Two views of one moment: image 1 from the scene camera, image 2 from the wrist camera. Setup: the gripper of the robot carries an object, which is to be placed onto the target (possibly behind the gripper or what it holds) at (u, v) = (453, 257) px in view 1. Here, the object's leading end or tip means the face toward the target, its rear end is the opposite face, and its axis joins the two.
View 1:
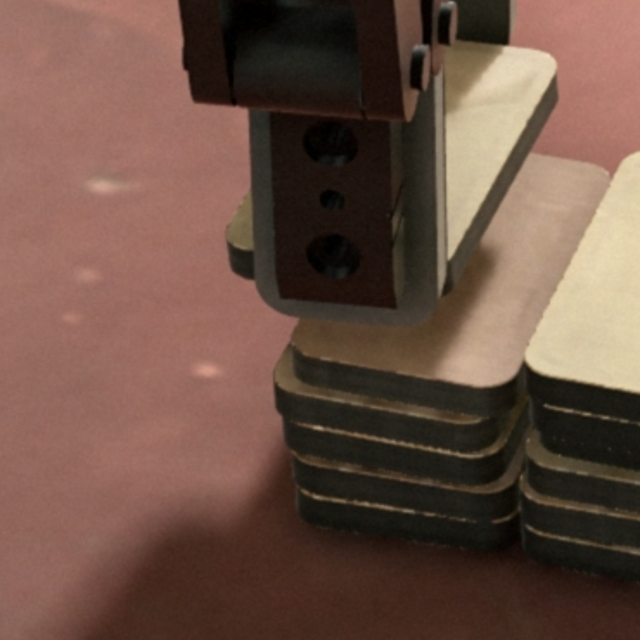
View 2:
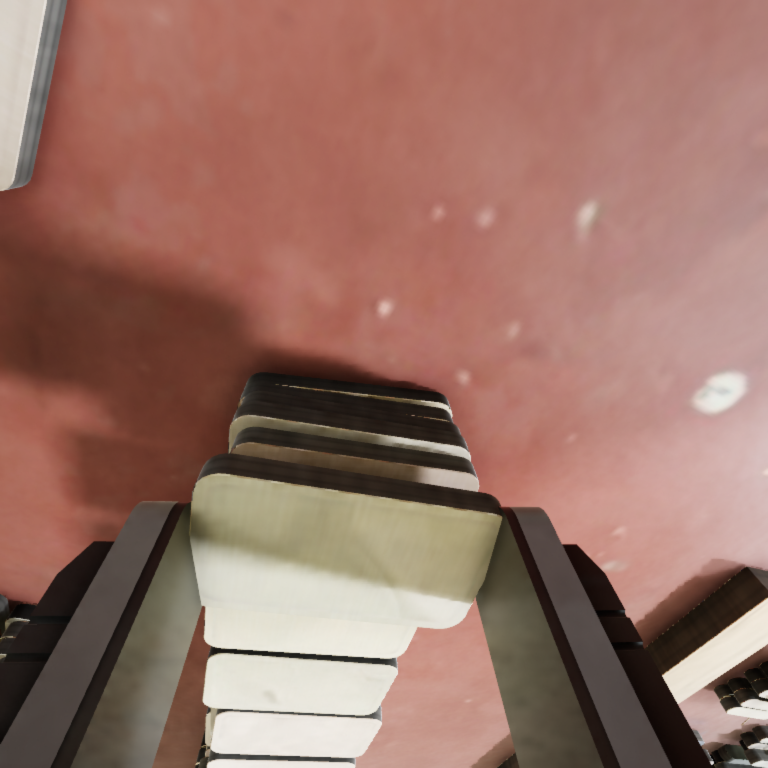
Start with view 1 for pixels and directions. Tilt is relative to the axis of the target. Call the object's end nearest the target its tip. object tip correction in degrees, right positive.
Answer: -4
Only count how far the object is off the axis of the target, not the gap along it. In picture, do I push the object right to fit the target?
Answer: Yes
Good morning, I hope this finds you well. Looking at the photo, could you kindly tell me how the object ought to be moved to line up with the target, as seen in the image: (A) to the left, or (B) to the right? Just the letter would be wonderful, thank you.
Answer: B
